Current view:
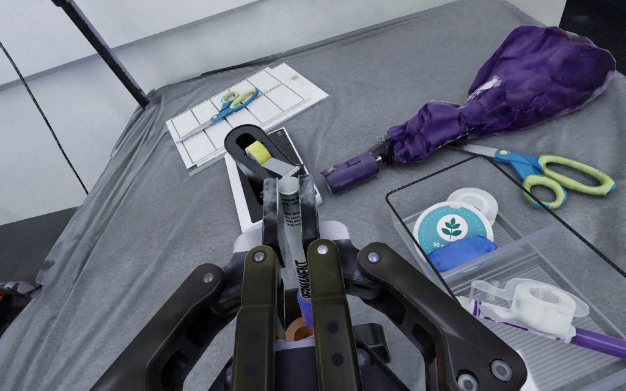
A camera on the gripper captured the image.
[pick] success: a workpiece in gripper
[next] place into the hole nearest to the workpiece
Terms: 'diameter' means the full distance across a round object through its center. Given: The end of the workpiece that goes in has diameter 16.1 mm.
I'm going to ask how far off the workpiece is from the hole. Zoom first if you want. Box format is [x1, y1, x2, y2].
[270, 280, 370, 380]
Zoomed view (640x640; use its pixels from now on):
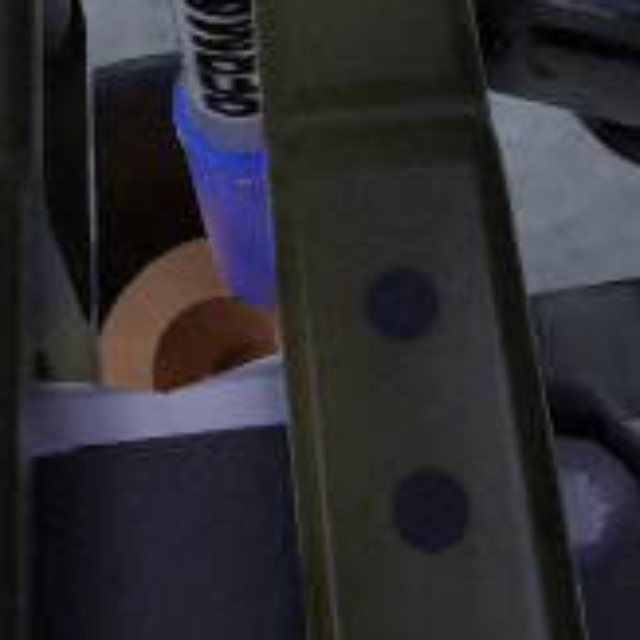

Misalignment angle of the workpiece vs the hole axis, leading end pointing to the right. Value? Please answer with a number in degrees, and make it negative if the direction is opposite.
-11

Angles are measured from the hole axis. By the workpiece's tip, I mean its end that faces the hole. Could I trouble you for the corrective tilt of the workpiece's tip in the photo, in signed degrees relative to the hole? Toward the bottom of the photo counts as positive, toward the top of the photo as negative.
-2°

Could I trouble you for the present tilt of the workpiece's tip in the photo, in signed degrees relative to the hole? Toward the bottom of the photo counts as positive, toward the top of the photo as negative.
+2°

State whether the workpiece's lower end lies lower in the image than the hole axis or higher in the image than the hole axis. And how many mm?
higher, 12.9 mm

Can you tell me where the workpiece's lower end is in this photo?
[271, 251]

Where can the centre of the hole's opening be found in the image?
[215, 364]

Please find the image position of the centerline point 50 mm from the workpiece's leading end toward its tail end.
[242, 85]

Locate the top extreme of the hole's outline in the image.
[216, 296]

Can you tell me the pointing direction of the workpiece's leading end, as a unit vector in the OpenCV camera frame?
[0.07, 0.68, 0.73]

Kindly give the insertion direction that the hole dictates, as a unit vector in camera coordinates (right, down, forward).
[0.25, 0.64, 0.73]

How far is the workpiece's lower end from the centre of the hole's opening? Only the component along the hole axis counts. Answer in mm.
3.2 mm

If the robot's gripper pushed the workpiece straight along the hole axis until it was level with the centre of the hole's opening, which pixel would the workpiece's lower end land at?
[277, 259]
